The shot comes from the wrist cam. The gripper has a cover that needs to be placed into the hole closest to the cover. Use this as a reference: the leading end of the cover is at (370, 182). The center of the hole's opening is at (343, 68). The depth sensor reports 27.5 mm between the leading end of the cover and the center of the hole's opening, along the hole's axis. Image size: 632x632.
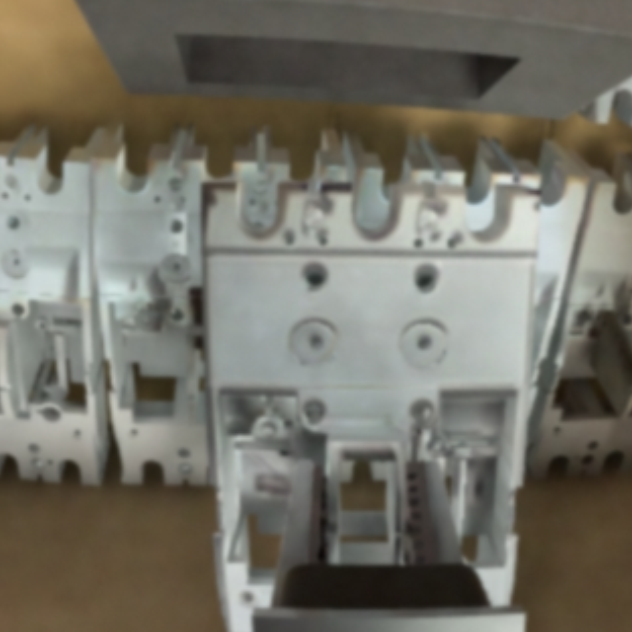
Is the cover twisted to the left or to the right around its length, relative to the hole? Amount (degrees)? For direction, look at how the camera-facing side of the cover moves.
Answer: 7° left
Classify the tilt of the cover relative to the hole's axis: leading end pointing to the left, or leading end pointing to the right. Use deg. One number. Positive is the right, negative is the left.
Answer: 0
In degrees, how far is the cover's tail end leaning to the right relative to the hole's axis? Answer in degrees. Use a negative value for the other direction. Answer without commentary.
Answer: 0
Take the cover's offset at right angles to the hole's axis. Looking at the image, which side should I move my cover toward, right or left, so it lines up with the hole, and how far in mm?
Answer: Left, 7.3 mm
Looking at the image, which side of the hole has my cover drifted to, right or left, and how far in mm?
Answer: Right, 7.3 mm
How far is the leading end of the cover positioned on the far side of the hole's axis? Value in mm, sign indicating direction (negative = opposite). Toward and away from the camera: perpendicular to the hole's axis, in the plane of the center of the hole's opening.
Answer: 2.5
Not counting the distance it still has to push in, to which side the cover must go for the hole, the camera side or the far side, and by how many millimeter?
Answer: To the camera side, 2.5 mm.
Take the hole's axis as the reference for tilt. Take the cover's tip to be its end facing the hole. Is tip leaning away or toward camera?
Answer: toward
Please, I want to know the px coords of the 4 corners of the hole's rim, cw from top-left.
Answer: (173, 33), (523, 58), (478, 99), (187, 82)
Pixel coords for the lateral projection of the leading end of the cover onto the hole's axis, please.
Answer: (339, 179)
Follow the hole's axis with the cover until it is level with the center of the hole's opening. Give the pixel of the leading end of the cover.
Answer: (373, 72)
